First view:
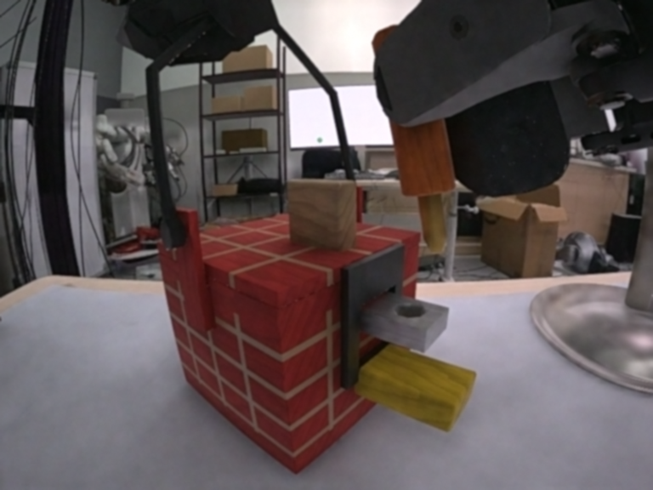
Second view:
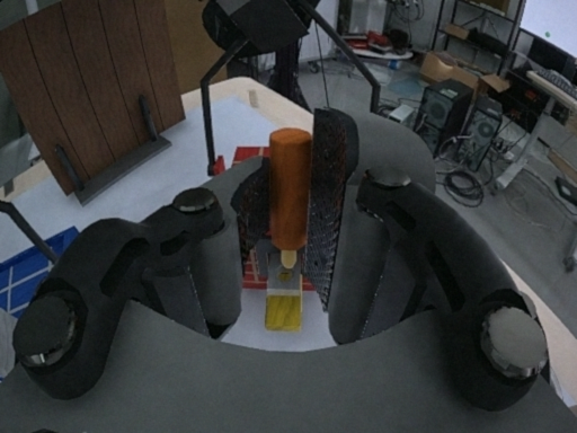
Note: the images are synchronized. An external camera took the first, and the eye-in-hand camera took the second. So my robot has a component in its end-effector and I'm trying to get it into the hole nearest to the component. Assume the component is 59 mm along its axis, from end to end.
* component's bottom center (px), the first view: (437, 252)
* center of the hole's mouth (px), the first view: (409, 310)
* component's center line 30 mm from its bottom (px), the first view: (419, 135)
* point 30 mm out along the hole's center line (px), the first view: (415, 201)
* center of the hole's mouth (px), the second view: (284, 273)
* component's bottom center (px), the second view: (288, 266)
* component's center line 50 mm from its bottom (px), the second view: (290, 160)
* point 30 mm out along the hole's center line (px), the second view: (284, 237)
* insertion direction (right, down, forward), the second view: [-0.01, 0.64, 0.76]
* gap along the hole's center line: 17.3 mm
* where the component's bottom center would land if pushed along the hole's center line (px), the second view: (288, 283)
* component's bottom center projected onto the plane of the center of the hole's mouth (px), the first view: (431, 312)

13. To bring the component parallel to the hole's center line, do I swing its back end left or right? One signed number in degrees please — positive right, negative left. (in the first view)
11

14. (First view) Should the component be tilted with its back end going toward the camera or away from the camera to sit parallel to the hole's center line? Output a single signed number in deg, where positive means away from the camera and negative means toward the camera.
-4

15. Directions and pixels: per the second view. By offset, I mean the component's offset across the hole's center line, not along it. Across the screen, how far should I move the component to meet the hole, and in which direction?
1.9 mm to the left

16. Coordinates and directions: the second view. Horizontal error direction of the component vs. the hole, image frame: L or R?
R

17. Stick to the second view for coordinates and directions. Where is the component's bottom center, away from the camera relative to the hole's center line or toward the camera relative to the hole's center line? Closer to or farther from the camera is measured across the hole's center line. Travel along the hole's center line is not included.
toward

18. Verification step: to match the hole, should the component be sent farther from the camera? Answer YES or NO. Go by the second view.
YES
